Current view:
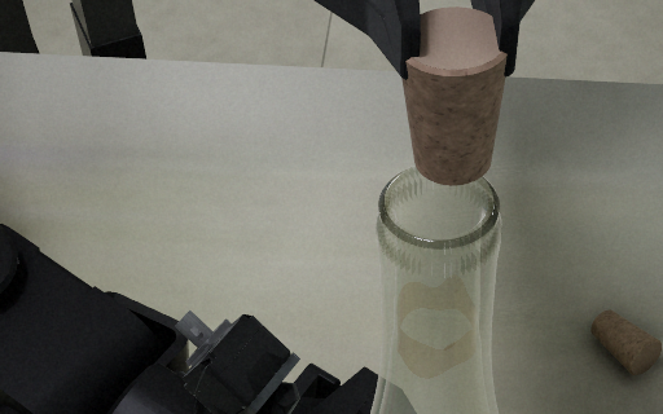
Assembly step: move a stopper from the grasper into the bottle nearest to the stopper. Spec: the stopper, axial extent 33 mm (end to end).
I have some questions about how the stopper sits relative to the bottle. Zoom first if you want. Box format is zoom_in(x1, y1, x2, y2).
zoom_in(280, 0, 630, 350)
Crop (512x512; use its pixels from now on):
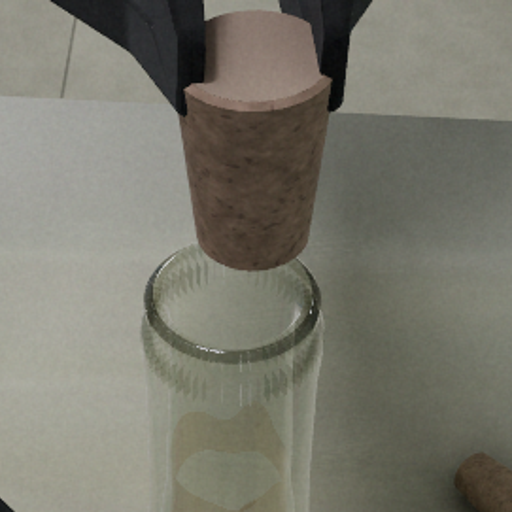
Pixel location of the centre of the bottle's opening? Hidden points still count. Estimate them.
(232, 293)
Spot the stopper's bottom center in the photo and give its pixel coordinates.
(252, 236)
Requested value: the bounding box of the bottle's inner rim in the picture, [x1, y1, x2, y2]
[162, 244, 302, 344]
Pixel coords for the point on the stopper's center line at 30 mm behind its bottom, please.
(253, 74)
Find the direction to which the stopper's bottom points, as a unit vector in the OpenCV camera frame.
[0.07, 0.72, 0.69]
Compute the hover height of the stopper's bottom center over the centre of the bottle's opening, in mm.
14 mm
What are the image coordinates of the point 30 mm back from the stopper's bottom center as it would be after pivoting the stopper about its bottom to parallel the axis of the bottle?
(258, 77)
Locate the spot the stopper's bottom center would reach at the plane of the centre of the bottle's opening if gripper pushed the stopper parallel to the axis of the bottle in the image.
(250, 300)
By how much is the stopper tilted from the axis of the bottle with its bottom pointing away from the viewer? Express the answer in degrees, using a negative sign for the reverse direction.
-1
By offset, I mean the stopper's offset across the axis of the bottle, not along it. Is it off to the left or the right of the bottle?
right
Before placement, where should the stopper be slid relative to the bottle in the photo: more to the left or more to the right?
It should be slid more to the left.
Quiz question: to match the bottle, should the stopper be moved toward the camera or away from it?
Away from it
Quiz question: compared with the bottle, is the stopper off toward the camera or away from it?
Toward it
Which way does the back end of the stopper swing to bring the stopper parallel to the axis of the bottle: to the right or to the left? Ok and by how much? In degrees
right, 1 deg
